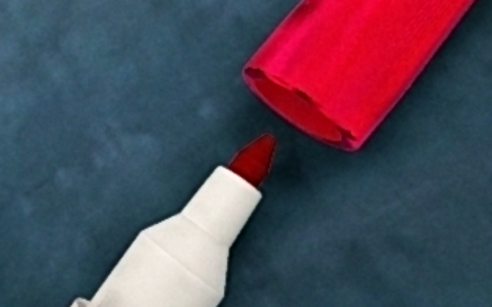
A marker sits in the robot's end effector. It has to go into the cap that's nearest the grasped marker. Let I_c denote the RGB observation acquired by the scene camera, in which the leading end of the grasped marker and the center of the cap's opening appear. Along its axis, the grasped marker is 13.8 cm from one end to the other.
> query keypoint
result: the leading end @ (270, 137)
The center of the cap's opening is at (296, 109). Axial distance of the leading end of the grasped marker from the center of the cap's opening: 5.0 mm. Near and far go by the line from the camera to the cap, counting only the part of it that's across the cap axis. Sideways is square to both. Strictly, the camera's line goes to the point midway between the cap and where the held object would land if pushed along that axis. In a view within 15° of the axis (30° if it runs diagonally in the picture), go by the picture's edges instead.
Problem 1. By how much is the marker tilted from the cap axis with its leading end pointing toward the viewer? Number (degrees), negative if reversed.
-2

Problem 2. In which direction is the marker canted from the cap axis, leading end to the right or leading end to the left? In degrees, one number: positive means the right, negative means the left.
-4
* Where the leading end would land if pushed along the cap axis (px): (295, 108)
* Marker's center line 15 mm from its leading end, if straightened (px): (197, 225)
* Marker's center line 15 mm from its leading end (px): (204, 230)
